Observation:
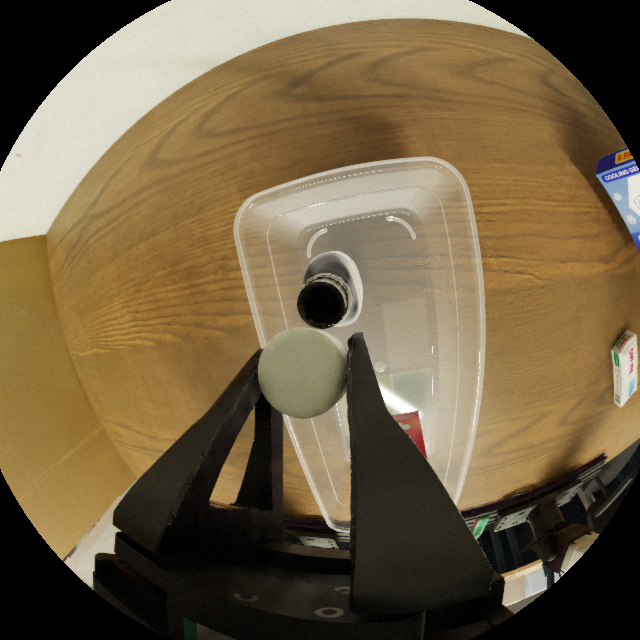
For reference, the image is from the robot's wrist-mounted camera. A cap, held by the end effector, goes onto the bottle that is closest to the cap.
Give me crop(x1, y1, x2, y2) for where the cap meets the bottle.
crop(200, 240, 430, 470)
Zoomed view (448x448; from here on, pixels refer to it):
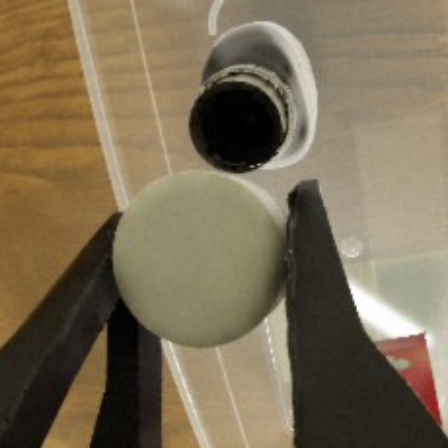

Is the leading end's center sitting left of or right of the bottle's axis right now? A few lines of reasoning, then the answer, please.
Leading end at (217, 253), bottle at (234, 128)
Gap along the axis ≈ 38.6 mm
Pushed straight on, it lands at (250, 184)
Its miss has a component of 17.0 px right
Scale that way ≈ 3.83 px/mm
Offset = 17.0 / 3.83 = 4.4 mm
Final answer: right

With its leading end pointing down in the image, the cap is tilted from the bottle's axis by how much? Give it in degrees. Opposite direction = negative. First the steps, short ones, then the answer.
Leading end at (217, 253)
10 mm back along its center line: (202, 258)
If it were straight, that would be at (204, 280)
The difference has a component of 19.8 px up in the image
At about 5.13 px/mm, that's 19.8 / 5.13 = 3.9 mm
Its tail end leans asin(3.9 / 10) = 23° that way, so its leading end points down in the image
Final answer: 23

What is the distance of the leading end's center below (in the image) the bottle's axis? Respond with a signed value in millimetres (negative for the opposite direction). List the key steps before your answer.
Leading end at (217, 253), bottle at (234, 128)
Gap along the axis ≈ 38.6 mm
Pushed straight on, it lands at (250, 184)
Its miss has a component of 55.4 px down in the image
Scale that way ≈ 3.73 px/mm
Offset = 55.4 / 3.73 = 14.9 mm
Final answer: 14.9

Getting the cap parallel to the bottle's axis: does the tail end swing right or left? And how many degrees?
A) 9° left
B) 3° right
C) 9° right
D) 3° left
B

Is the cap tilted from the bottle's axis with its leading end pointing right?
yes

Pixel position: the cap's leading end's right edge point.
(296, 260)

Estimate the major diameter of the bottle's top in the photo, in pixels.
95 px

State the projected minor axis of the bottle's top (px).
90 px

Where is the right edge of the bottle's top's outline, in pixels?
(282, 130)

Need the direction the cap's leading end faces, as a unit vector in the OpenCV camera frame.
[0.23, 0.12, 0.97]

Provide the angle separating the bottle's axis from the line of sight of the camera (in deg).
17°

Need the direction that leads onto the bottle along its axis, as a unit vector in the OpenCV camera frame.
[0.19, -0.28, 0.94]

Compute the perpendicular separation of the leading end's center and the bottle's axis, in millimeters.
15.5 mm
